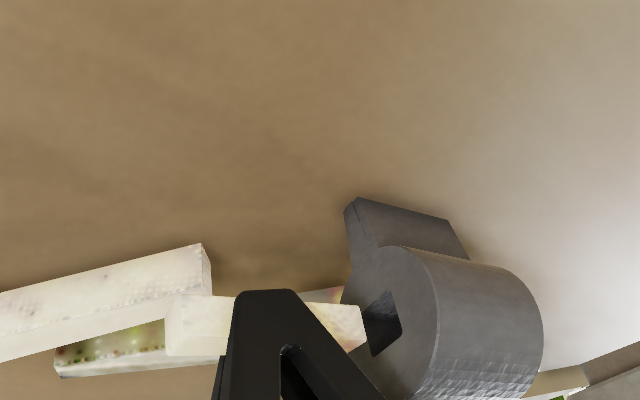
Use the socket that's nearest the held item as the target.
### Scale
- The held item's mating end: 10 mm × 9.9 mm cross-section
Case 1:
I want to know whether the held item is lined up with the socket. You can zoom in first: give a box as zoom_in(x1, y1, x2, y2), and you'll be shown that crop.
zoom_in(310, 220, 470, 380)
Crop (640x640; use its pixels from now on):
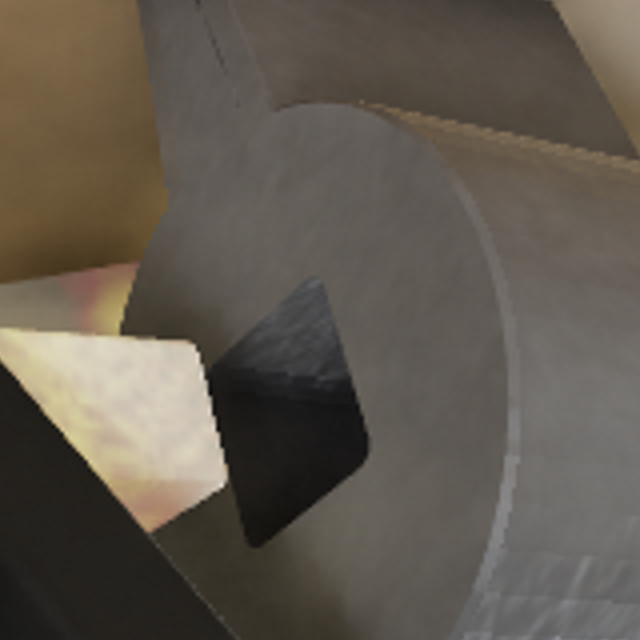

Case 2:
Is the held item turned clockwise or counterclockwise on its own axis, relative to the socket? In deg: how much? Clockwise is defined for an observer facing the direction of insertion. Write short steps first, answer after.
Across its leading end, its midline runs from [165, 366] to [199, 512]
Matched to the socket, that would run from [163, 368] to [201, 510]
So it's rolled about 4° clockwise
Answer: clockwise, 4 degrees

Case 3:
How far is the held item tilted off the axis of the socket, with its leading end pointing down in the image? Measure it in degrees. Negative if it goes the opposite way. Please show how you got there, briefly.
Leading end at [182, 438]
10 mm back along its center line: [46, 434]
If it were straight, that would be at [51, 423]
The difference has a component of 10.8 px down in the image
At about 16.73 px/mm, that's 10.8 / 16.73 = 0.6 mm
Its tail end leans asin(0.6 / 10) = 3° that way, so its leading end points up in the image
Answer: -3

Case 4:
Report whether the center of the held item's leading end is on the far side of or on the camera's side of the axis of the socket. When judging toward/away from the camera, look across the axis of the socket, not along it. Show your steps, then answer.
Leading end at [182, 438], socket at [284, 412]
Gap along the axis ≈ 7.0 mm
Pushed straight in, it lands at [268, 447]
Its miss has a component of 12.5 px away from the camera
Scale that way ≈ 9.69 px/mm
Offset = 12.5 / 9.69 = 1.3 mm
Answer: far side

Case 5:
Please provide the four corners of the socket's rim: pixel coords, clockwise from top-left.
[202, 368], [319, 269], [376, 461], [249, 555]

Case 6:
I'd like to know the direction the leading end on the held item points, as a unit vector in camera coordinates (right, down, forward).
[0.86, 0.14, 0.49]

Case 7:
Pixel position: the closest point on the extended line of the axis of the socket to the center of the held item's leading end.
[197, 401]
